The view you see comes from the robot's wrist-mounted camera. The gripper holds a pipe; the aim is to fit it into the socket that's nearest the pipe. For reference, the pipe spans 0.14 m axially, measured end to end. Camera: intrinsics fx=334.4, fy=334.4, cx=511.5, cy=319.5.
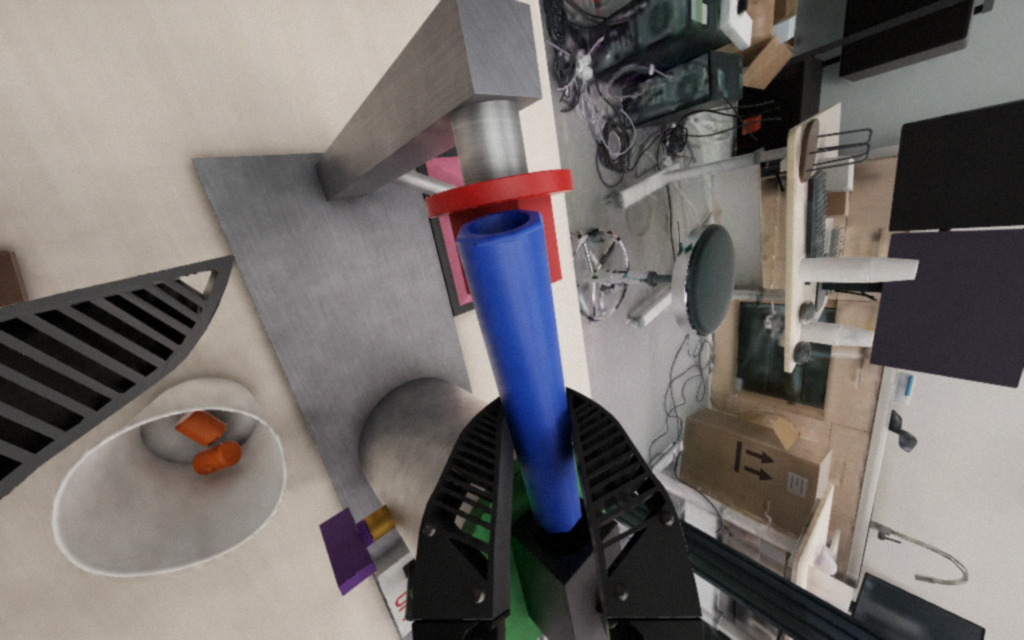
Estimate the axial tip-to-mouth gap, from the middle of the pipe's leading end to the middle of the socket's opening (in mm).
7.9 mm
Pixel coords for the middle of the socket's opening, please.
(561, 525)
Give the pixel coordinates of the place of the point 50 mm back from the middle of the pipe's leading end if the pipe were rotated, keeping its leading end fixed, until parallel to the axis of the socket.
(541, 421)
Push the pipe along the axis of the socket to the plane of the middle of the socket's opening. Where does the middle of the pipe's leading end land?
(559, 521)
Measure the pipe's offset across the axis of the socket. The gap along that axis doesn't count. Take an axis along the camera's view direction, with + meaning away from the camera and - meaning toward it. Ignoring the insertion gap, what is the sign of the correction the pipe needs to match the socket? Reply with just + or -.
-
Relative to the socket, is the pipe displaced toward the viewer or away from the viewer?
Away from the viewer
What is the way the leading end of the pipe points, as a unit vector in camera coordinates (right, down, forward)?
[0.18, 0.82, 0.54]
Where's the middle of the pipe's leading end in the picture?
(557, 509)
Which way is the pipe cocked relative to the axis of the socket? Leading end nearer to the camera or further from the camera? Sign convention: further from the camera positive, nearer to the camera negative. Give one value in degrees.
+15
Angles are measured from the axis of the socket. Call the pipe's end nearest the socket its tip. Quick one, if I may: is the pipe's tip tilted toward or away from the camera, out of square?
Away
